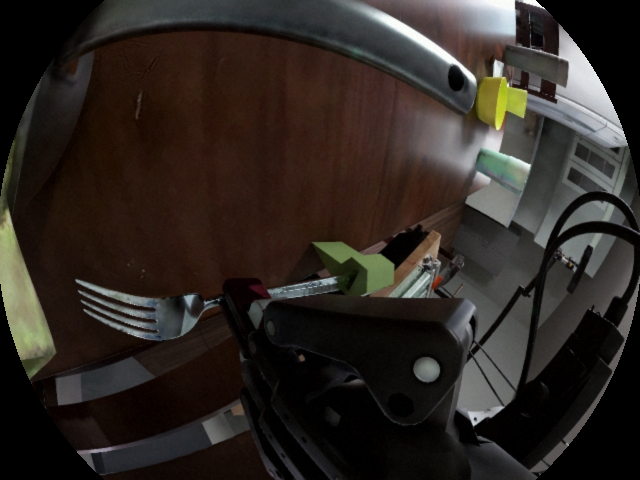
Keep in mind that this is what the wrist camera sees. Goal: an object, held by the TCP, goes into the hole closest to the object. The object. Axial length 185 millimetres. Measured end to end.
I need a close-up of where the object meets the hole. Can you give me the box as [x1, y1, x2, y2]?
[280, 230, 380, 330]
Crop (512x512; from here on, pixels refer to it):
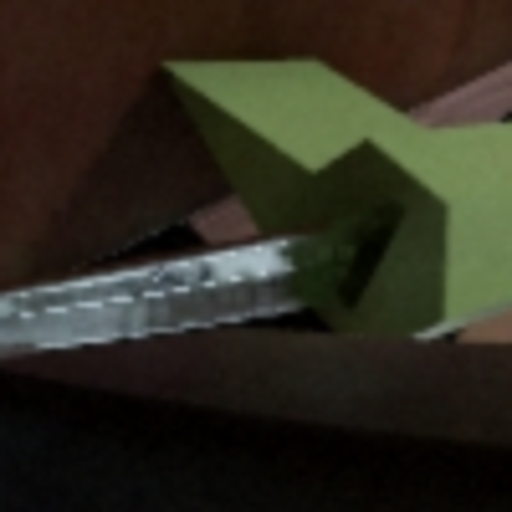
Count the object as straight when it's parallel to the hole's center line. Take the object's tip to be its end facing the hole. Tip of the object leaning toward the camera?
No
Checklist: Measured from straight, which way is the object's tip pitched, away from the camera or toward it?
The tip is pitched 5° away from the camera.
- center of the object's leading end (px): x=353, y=254
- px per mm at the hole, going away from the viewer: 4.6
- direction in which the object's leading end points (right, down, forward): [0.67, 0.02, 0.74]
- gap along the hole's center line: 1.2 mm
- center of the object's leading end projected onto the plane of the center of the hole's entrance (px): x=358, y=253
